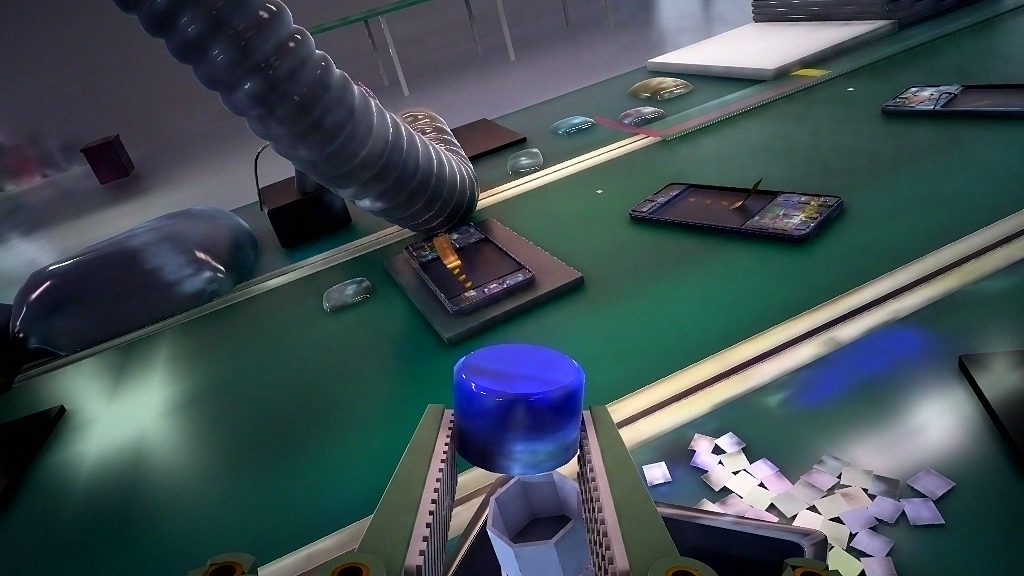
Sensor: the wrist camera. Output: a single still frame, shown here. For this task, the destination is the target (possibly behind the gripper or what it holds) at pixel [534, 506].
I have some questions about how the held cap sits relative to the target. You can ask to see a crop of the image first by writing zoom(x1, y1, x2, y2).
zoom(340, 286, 630, 576)
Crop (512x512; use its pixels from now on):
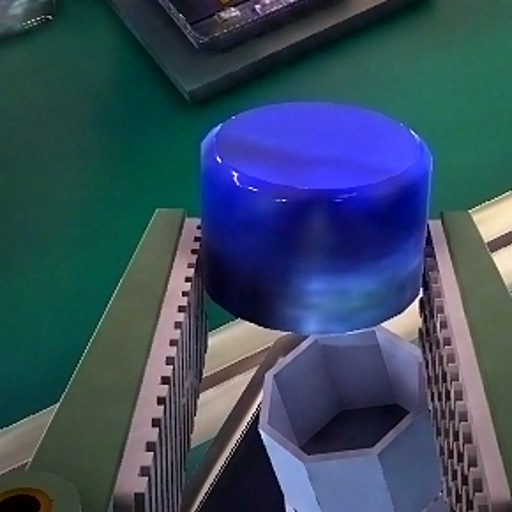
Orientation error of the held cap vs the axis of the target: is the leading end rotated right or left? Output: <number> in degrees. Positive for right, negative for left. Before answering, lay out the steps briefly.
Leading end at (311, 270)
20 mm back along its center line: (316, 151)
If it were straight, that would be at (277, 166)
The difference has a component of 41.4 px right
At about 6.81 px/mm, that's 41.4 / 6.81 = 6.1 mm
Its back end leans asin(6.1 / 20) = 18° that way, so its leading end points left
Final answer: -18
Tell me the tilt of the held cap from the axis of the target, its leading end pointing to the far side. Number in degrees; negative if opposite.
-7
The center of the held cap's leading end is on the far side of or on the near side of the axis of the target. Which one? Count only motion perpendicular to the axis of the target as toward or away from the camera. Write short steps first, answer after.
Leading end at (311, 270), target at (343, 389)
Gap along the axis ≈ 21.1 mm
Pushed straight on, it lands at (342, 368)
Its miss has a component of 20.1 px to the far side
Scale that way ≈ 4.59 px/mm
Offset = 20.1 / 4.59 = 4.4 mm
Final answer: far side
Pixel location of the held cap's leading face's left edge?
(199, 276)
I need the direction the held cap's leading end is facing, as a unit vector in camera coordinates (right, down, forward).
[-0.03, 0.95, 0.31]
